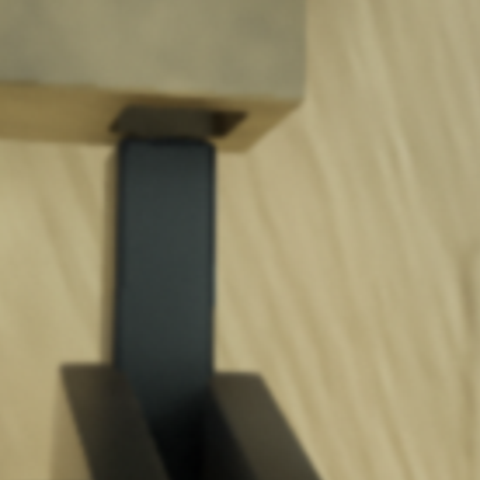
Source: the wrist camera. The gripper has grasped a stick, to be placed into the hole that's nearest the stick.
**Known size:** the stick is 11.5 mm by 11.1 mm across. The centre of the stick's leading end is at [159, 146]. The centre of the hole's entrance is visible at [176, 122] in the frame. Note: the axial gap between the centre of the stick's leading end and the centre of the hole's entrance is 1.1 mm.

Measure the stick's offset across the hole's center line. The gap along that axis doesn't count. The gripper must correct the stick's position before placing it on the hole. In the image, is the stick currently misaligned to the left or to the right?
To the left
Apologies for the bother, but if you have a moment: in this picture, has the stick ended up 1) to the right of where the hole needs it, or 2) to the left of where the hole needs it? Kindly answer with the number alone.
2
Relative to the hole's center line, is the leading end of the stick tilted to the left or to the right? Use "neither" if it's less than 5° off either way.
neither
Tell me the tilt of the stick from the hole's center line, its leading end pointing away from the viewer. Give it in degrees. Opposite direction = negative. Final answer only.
0
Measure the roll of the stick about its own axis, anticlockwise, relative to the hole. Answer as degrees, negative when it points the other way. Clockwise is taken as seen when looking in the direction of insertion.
1
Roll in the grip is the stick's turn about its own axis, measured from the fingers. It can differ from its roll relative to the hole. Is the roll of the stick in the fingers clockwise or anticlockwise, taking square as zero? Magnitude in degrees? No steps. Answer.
Anticlockwise, 1°
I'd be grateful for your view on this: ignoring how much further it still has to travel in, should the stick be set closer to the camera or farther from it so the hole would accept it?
closer
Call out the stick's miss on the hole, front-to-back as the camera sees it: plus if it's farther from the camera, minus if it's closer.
+7.5 mm
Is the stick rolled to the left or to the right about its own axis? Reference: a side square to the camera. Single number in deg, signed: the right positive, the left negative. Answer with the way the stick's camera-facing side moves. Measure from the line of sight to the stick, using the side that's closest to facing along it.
10
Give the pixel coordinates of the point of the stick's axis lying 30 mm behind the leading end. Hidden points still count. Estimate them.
[155, 408]
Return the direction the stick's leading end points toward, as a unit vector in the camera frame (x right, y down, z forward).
[0.05, -0.98, 0.18]
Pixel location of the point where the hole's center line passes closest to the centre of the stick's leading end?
[175, 132]
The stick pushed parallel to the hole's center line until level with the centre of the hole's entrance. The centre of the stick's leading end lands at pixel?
[160, 137]
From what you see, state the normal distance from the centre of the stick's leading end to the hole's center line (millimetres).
7.7 mm
